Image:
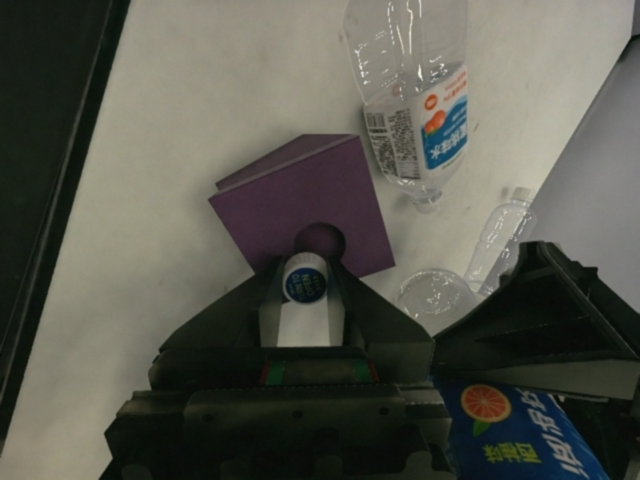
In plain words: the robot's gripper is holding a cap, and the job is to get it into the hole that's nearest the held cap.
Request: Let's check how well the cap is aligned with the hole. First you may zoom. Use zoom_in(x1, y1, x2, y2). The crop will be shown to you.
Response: zoom_in(270, 190, 400, 320)
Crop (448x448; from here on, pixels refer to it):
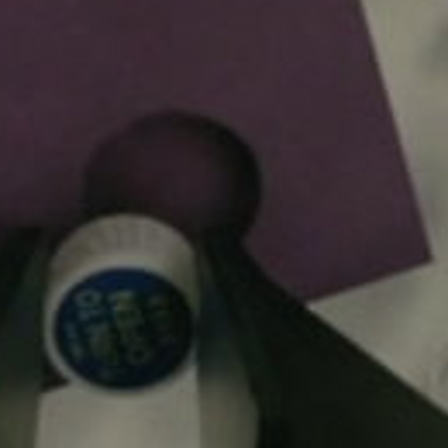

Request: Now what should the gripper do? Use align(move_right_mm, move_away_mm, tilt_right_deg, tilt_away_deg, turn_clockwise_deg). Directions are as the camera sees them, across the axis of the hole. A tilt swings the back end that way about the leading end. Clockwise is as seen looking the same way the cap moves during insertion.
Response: align(9.4, -17.2, 0, 6, 0)

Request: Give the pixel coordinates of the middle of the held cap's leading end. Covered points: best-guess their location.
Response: (125, 286)

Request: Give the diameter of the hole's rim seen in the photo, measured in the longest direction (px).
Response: 182

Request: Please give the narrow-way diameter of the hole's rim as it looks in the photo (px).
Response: 160

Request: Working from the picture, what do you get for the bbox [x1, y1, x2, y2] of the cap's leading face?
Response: [47, 214, 203, 352]

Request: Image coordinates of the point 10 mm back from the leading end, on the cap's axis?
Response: (124, 313)

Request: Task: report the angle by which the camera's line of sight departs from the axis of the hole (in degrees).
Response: 29

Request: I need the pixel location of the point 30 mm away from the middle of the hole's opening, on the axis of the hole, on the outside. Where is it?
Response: (180, 288)

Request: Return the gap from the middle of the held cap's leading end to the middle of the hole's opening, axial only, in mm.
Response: 4.1

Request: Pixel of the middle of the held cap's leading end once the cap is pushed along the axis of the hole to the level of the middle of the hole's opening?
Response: (125, 274)

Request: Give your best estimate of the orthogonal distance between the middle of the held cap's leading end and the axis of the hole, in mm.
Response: 19.6
